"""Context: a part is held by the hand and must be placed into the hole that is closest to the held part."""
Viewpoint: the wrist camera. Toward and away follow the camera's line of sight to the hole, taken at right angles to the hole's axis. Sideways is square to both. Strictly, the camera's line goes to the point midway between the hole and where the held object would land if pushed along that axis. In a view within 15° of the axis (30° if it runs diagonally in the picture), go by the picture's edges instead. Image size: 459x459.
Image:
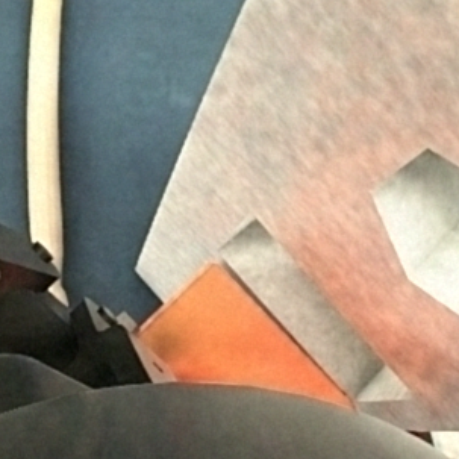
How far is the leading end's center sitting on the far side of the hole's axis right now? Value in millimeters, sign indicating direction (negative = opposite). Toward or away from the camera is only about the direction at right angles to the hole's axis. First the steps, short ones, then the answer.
Leading end at (288, 337), hole at (308, 319)
Gap along the axis ≈ 6.2 mm
Pushed straight in, it lands at (303, 322)
Its miss has a component of 5.6 px away from the camera
Scale that way ≈ 1.21 px/mm
Offset = 5.6 / 1.21 = 4.6 mm
Answer: 4.6
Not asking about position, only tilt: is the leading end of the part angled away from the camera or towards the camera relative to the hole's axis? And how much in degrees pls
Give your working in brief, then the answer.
Leading end at (288, 337)
10 mm back along its center line: (261, 363)
If it were straight, that would be at (262, 362)
The difference has a component of 2.2 px away from the camera
At about 0.88 px/mm, that's 2.2 / 0.88 = 2.5 mm
Its rear end leans asin(2.5 / 10) = 14° that way, so its leading end points towards the camera
Answer: 14° towards
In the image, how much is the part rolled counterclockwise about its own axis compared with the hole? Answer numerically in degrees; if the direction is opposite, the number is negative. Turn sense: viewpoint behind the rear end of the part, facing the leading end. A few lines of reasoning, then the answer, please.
Across its leading end, its midline runs from (213, 259) to (358, 410)
Matched to the hole, that would run from (213, 259) to (360, 411)
So it's rolled about 3° clockwise
Answer: -3
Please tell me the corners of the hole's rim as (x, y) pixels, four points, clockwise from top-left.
(250, 211), (417, 399), (352, 401), (216, 250)
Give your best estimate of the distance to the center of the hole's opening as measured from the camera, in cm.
17.2 cm
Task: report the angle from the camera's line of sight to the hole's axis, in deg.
71
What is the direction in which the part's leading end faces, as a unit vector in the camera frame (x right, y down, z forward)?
[0.72, -0.69, 0.12]
